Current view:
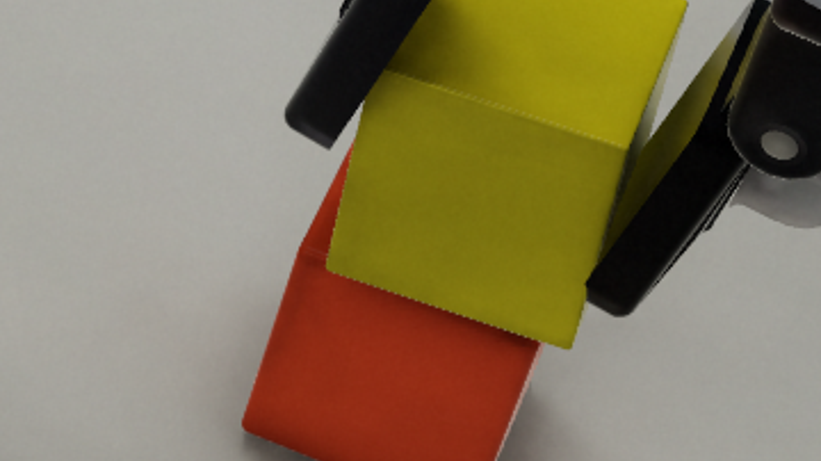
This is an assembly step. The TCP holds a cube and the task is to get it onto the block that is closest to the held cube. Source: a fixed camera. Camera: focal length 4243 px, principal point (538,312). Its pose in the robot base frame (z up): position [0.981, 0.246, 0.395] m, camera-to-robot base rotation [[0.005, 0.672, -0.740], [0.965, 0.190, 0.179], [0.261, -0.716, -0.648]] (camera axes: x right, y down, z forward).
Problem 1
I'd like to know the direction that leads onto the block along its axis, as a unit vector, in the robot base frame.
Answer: [0.00, 0.00, -1.00]
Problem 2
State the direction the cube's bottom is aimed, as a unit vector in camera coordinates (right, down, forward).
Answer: [-0.21, 0.74, 0.64]
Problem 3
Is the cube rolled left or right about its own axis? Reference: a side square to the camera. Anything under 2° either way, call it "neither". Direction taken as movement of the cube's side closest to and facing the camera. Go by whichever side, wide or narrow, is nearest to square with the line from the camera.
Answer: Left
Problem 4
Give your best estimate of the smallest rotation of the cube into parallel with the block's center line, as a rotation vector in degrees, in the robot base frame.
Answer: [-3, 1, 0]
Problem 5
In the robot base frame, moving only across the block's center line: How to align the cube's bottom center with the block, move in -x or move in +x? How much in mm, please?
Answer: -x, 5.8 mm
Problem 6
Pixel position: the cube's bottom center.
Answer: (481,234)
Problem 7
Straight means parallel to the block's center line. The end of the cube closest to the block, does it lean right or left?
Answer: It leans right.
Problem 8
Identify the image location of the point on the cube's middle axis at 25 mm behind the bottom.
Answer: (525,65)
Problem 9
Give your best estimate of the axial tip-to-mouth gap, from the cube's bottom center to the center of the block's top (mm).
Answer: 3.6 mm
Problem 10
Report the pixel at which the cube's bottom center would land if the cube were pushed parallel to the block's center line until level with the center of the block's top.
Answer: (473,257)
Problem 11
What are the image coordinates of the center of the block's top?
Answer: (453,220)
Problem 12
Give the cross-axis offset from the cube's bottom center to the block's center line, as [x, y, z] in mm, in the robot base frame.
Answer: [-5.8, -2.4, 0.0]
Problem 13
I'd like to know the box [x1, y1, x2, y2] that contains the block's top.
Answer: [296, 102, 603, 343]
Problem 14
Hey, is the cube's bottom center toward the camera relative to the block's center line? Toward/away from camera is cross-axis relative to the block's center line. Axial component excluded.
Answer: Yes
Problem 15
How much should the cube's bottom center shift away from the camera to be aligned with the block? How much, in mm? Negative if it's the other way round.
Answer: 5.2
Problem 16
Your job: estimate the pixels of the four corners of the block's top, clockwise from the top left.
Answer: (370,102), (603,193), (540,343), (296,247)
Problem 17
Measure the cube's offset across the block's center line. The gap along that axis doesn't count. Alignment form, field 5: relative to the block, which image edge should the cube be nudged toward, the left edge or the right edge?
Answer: Left edge
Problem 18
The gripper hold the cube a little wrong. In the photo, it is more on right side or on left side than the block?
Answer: Right side
